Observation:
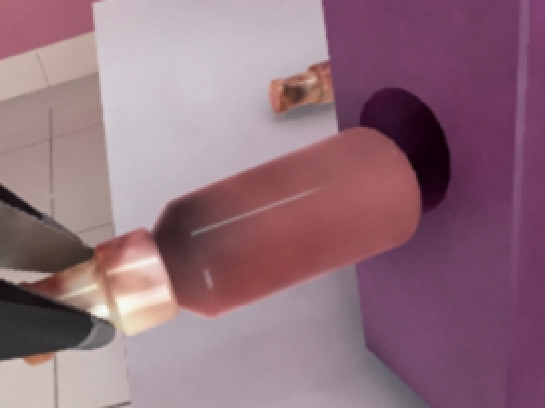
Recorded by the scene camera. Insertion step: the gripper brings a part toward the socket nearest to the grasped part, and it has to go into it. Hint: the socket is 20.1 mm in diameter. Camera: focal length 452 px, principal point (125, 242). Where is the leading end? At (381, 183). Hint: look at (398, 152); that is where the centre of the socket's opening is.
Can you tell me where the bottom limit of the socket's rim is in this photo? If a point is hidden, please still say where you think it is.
(423, 214)
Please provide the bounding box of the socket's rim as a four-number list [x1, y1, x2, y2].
[358, 86, 450, 213]
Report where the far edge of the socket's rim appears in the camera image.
(364, 166)
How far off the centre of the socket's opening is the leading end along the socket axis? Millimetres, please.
5.0 mm
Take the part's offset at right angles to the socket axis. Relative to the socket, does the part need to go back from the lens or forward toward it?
Back from the lens, 1.3 mm.
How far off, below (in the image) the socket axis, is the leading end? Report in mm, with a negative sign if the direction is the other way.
3.5
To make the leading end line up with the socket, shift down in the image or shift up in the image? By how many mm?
3.5 mm up
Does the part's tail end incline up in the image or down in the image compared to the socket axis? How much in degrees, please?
1 degree down
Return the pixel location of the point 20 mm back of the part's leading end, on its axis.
(258, 231)
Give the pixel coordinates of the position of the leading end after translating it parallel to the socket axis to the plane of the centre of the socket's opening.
(412, 172)
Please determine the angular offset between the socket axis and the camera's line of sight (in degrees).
57
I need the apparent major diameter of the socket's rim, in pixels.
132
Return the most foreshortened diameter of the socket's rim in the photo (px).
85
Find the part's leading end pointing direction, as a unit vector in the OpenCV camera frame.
[0.93, -0.36, 0.01]
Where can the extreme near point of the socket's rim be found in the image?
(444, 133)
